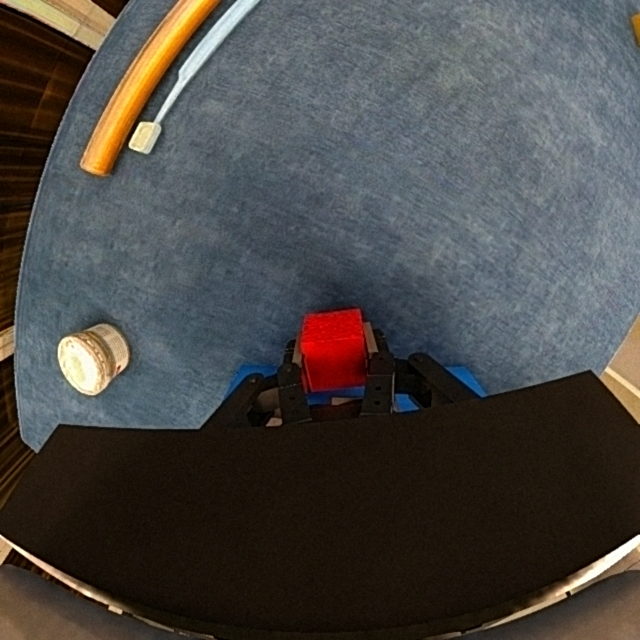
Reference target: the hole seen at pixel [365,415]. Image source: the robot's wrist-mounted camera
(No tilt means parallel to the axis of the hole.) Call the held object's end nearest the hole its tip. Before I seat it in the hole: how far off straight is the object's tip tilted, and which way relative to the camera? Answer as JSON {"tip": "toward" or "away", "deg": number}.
{"tip": "away", "deg": 8.8}
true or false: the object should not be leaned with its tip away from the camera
true
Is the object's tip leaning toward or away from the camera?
It's leaning away from the camera.
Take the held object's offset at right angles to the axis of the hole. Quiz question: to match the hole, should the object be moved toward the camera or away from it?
Toward it
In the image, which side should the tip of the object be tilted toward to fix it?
Left
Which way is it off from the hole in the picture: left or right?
Left
